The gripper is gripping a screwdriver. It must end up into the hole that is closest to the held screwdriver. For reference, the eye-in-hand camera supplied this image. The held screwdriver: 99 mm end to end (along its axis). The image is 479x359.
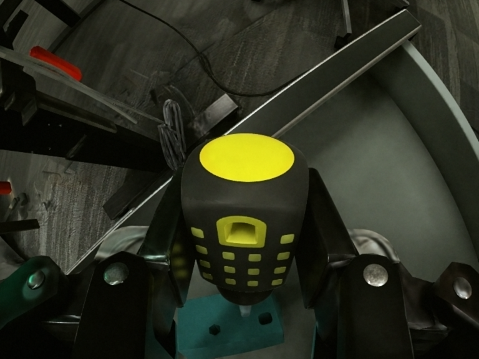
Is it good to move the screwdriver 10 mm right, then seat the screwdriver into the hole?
No. Tilt the screwdriver's tail end 8 deg left and 8 deg away from the camera, pivoting on its leading end. Then make that move, and slide it straight in.
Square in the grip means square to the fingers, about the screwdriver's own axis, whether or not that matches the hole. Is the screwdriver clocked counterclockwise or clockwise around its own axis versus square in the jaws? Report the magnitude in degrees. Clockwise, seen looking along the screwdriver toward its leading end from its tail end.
Can't tell exactly from this view: somewhere between 13 deg clockwise and 17 deg counterclockwise. I'd look again from closer, or from another side.
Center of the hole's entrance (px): [265, 318]
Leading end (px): [245, 315]
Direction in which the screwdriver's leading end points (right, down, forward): [0.01, 0.80, 0.60]
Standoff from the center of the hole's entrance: 12 mm
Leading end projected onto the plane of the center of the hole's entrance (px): [248, 324]
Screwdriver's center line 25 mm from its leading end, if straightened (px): [235, 291]
